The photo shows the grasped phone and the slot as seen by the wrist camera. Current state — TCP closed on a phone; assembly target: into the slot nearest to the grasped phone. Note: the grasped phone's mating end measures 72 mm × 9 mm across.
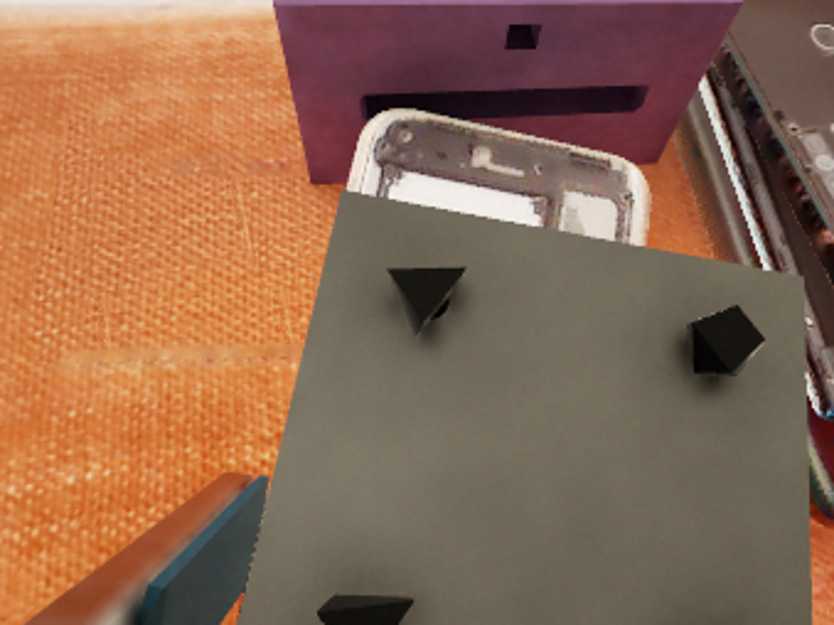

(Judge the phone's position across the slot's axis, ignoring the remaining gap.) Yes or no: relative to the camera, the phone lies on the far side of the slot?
Yes
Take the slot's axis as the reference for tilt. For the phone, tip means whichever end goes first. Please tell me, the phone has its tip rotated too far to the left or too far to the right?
Too far to the right.
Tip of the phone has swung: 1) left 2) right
2
